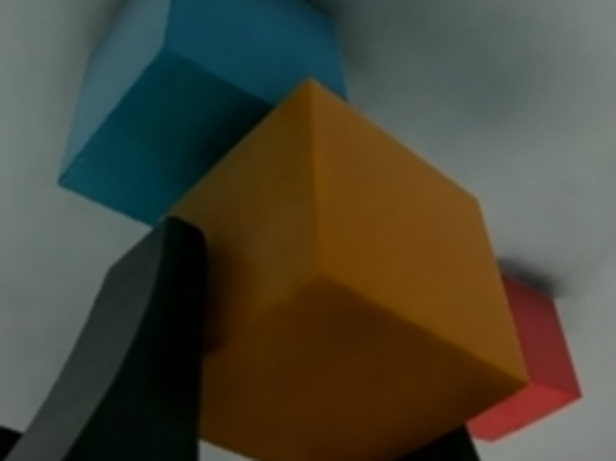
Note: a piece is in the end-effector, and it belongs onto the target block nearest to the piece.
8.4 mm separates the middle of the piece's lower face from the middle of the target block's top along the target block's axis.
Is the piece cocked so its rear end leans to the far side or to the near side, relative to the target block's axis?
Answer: near side
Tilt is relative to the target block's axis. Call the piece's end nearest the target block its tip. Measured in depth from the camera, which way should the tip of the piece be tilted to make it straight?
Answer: Toward the camera
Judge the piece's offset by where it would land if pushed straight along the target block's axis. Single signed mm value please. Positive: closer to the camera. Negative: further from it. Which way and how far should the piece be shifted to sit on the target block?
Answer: 1.3
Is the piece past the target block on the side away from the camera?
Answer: Yes
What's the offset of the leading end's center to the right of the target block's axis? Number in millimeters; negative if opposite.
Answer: 20.7
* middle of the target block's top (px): (200, 171)
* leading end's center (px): (318, 210)
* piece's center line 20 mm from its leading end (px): (323, 297)
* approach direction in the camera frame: [-0.08, -0.66, 0.75]
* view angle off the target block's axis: 47.3°
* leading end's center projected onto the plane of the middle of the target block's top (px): (315, 174)
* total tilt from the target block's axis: 7.6°
